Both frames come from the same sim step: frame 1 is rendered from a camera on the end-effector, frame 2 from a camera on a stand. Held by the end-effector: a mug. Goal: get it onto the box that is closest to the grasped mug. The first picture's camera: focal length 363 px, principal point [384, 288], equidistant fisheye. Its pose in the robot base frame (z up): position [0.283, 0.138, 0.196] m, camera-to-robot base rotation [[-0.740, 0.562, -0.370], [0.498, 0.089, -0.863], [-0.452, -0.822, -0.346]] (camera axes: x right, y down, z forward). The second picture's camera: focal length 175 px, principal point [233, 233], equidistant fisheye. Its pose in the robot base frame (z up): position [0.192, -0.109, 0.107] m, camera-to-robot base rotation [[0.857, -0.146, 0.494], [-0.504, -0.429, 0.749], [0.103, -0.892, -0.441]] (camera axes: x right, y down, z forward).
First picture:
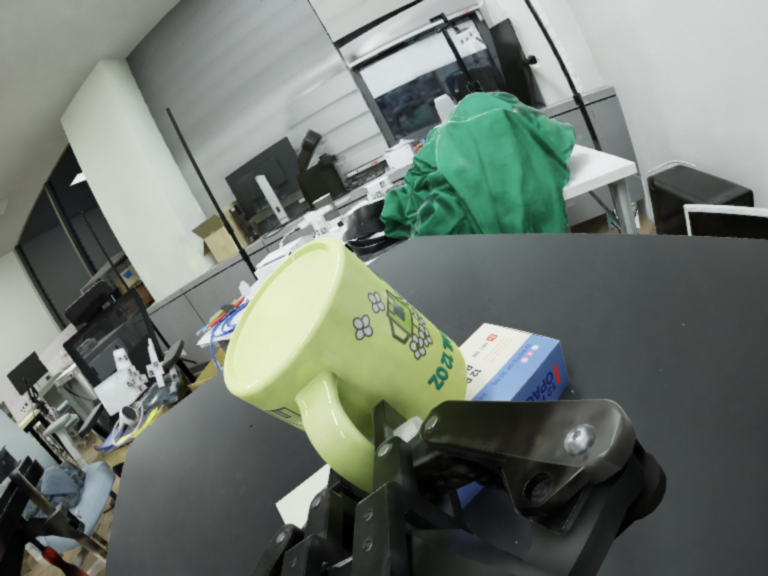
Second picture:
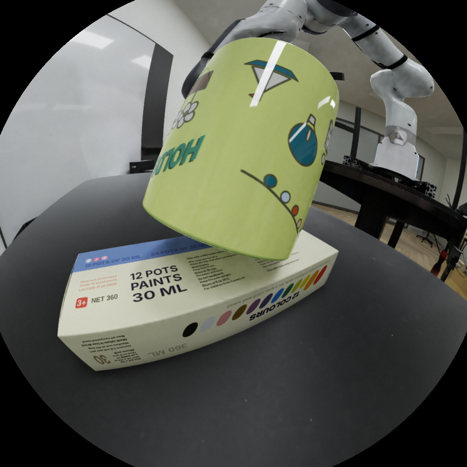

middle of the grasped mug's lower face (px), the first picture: [404, 395]
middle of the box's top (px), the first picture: [419, 430]
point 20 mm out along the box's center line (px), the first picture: [405, 409]
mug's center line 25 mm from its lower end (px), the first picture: [376, 378]
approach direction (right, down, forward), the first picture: [0.45, 0.82, 0.35]
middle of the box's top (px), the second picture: [219, 256]
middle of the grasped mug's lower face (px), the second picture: [217, 226]
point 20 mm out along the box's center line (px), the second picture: [221, 228]
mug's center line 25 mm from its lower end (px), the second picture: [233, 184]
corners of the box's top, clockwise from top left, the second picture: [76, 253], [286, 219], [339, 250], [54, 336]
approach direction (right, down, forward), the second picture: [-0.10, 0.89, 0.44]
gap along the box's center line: 24.8 mm
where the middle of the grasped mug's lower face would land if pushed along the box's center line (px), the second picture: [215, 261]
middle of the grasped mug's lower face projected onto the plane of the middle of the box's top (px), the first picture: [421, 422]
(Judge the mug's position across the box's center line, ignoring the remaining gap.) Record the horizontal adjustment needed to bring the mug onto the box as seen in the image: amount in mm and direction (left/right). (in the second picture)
2.3 mm right
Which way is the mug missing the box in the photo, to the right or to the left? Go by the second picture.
It's missing it to the left.
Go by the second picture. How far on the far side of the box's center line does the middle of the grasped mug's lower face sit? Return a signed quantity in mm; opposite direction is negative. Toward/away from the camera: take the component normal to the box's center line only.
-6.9
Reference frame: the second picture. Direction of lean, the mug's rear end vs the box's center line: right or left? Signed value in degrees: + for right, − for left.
16
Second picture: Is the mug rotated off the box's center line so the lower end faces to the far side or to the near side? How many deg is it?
near side, 14°
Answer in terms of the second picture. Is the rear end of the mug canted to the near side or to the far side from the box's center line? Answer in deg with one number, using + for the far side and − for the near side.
14
